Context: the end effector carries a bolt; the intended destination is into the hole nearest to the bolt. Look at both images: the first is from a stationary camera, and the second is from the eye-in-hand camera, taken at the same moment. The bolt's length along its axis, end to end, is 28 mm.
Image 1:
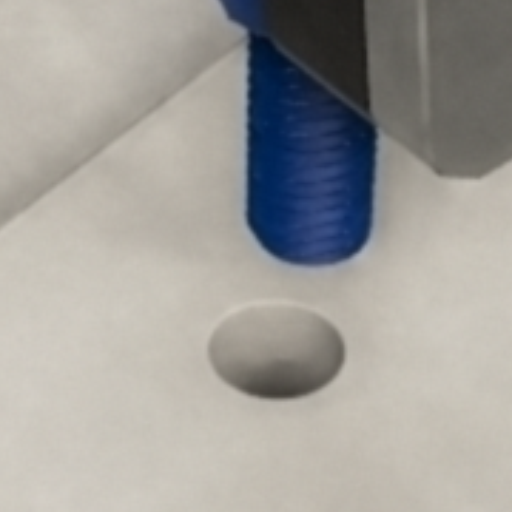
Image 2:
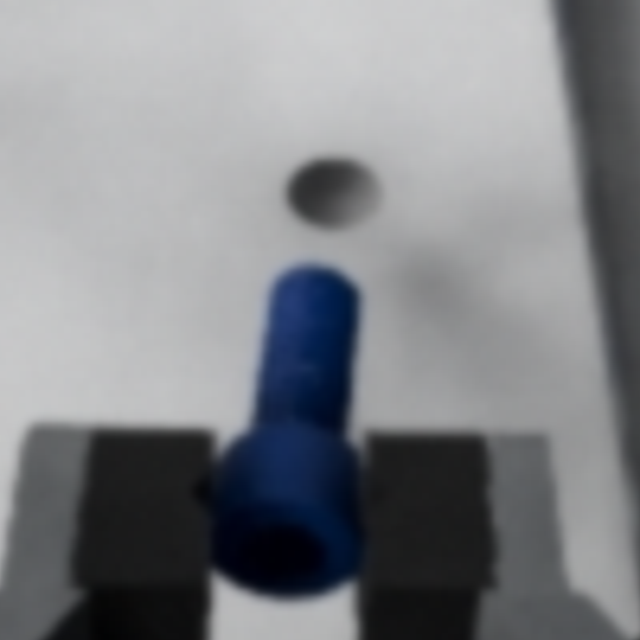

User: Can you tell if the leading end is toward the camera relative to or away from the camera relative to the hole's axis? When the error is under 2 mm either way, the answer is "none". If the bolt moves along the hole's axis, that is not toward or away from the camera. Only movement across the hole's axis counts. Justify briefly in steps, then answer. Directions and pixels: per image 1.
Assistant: Image 1: leading end at x=308, y=223, hole at x=276, y=348
Image 2: leading end at x=316, y=295, hole at x=335, y=195
Let g be the gap along the axis, d the offset away from image 1's camera, and s the offset to the right in image 1
s ≈ 1.8 mm
In image 1 it looks 8.2 mm out along the axis: 0.7 g + 0.72 d = 8.2
In image 2 it looks -0.8 mm across the axis (right is positive): 0.79 d - 0.61 s = -0.8
Solving: g = 11.3 mm, d = 0.4 mm
Answer: none
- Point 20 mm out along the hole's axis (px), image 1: x=284, y=124
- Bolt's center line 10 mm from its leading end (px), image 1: x=312, y=108
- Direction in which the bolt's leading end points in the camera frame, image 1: [0.06, 0.70, 0.71]
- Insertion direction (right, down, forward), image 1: [0.05, 0.72, 0.69]
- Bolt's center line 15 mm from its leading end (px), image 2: x=300, y=422
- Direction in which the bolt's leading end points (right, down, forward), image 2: [0.02, -0.60, 0.80]
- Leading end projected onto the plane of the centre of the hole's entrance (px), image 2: x=325, y=207
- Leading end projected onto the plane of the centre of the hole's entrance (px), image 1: x=303, y=345
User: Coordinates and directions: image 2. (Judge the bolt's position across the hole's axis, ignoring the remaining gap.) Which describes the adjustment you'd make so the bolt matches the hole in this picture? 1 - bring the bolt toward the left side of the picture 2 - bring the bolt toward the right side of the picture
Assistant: 2
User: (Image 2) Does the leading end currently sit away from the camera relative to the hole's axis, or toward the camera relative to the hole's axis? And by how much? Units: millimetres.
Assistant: 1.6 mm away
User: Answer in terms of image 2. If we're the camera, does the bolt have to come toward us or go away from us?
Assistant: toward us
